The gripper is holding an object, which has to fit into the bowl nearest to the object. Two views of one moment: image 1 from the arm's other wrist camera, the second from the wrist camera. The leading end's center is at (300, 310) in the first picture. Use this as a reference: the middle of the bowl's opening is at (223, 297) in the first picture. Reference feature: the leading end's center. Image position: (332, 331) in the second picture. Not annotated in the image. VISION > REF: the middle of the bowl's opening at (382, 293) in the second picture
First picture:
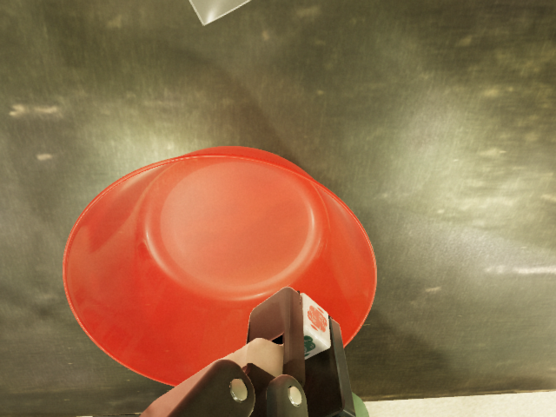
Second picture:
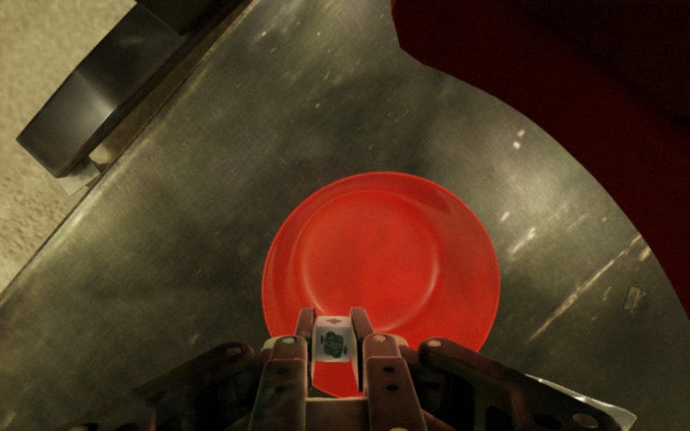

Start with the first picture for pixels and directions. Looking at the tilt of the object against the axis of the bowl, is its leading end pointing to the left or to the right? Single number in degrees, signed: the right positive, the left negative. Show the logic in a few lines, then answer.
Leading end at (300, 310)
10 mm back along its center line: (300, 332)
If it were straight, that would be at (302, 330)
The difference has a component of 2.1 px to the left
At about 2.71 px/mm, that's 2.1 / 2.71 = 0.8 mm
Its tail end leans asin(0.8 / 10) = 5° that way, so its leading end points to the right
Answer: 5
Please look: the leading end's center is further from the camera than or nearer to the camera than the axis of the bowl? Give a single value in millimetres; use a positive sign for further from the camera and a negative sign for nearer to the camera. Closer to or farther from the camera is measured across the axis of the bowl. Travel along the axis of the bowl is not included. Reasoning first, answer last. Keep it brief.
The first picture: leading end at (300, 310), bowl at (223, 297)
The second picture: leading end at (332, 331), bowl at (382, 293)
Let g be the gap along the axis, d the offset away from the first picture's camera, and s the offset to the right in the first picture
s ≈ 29.8 mm
In the first picture it looks 2.4 mm out along the axis: 0.69 g + 0.72 d - 0.1 s = 2.4
In the second picture it looks 8.1 mm out along the axis: 0.39 g - 0.85 d + 0.35 s = 8.1
Solving: g = 3.3 mm, d = 4.3 mm
Answer: 4.3
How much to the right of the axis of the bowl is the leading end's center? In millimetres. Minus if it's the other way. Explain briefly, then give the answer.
Leading end at (300, 310), bowl at (223, 297)
Gap along the axis ≈ 3.4 mm
Pushed straight in, it lands at (299, 304)
Its miss has a component of 75.9 px to the right
Scale that way ≈ 2.55 px/mm
Offset = 75.9 / 2.55 = 29.8 mm
Answer: 29.8
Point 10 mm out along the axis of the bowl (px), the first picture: (221, 316)
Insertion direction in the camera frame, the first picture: [-0.04, -0.50, 0.86]
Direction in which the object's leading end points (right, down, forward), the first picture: [0.04, -0.57, 0.82]
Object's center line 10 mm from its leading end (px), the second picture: (333, 339)
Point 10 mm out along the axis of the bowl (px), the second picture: (385, 301)
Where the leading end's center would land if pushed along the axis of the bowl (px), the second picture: (332, 328)
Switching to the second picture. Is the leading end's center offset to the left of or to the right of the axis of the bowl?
Left
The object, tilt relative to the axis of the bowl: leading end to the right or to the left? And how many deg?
1 degree left
